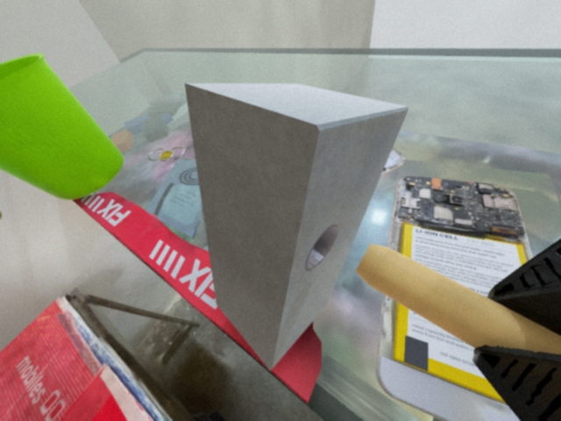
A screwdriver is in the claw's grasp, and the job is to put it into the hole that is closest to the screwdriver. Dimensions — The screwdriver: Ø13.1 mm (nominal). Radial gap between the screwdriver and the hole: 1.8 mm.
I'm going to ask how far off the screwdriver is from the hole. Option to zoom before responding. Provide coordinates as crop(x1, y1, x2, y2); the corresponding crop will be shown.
crop(231, 91, 561, 421)
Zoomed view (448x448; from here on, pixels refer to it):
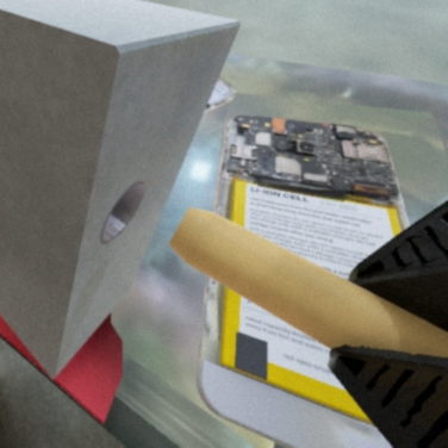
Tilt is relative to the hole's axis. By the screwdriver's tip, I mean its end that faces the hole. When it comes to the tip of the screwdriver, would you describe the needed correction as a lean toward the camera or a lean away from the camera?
Away
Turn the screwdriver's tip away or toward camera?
away
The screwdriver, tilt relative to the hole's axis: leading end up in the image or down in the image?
Down
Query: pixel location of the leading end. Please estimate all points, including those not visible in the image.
(178, 225)
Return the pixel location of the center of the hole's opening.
(123, 212)
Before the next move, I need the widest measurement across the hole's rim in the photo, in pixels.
66 px
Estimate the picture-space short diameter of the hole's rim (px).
19 px
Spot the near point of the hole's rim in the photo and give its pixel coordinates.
(114, 207)
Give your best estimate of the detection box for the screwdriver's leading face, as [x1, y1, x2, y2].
[167, 205, 189, 246]
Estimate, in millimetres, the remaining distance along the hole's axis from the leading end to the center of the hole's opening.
12.2 mm
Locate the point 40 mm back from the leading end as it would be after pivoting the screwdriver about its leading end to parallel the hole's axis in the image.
(405, 368)
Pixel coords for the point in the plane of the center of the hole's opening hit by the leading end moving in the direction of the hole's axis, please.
(134, 198)
